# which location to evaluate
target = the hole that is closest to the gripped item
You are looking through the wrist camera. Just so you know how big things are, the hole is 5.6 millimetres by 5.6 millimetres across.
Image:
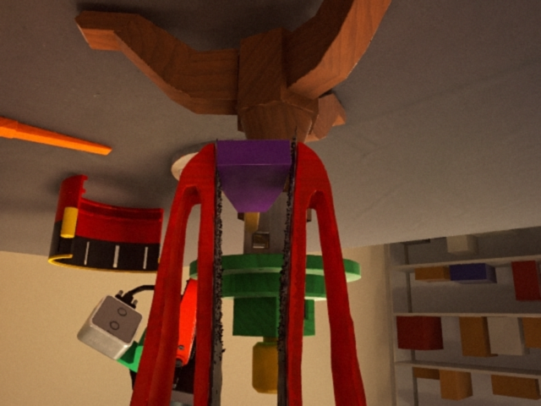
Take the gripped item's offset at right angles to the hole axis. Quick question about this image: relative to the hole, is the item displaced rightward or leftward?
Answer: It's displaced leftward.
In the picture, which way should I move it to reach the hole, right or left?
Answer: right
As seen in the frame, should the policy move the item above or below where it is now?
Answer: Below
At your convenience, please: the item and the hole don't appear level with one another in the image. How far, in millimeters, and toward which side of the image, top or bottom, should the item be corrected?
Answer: Toward the bottom, 4.9 mm
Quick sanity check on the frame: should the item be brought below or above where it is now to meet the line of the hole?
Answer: Below
